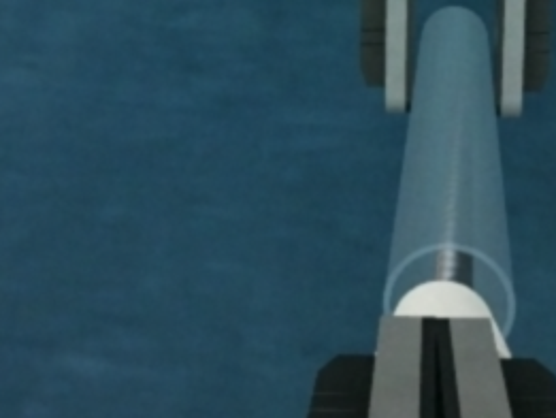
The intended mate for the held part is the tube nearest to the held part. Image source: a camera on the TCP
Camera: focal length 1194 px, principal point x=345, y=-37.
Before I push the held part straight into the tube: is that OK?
No. Swing the held part's tail end 5° away from the camera, pivoting on its leading end. Shift the held part 1 mm right and 3 mm away from the camera. Then push it straight in.
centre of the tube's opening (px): x=448, y=307
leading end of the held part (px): x=442, y=329
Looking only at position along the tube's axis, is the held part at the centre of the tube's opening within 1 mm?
no
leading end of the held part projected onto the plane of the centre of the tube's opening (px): x=443, y=288
